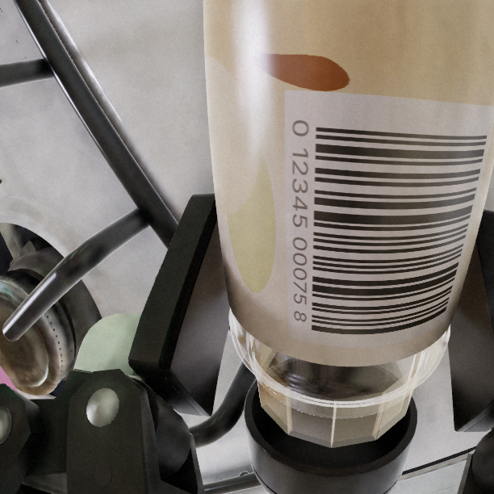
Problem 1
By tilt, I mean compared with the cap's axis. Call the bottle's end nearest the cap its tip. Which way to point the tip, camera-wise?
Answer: Toward the camera.

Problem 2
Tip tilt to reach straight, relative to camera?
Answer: 8.7° toward the camera.

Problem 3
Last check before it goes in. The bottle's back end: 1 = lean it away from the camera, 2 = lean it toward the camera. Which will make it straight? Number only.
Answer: 1

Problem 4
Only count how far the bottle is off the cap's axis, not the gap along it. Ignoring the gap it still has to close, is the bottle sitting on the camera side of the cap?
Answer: No

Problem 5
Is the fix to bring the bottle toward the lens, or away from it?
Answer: Toward the lens, 2 mm.

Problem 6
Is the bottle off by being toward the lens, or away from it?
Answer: Away from the lens, 2 mm.
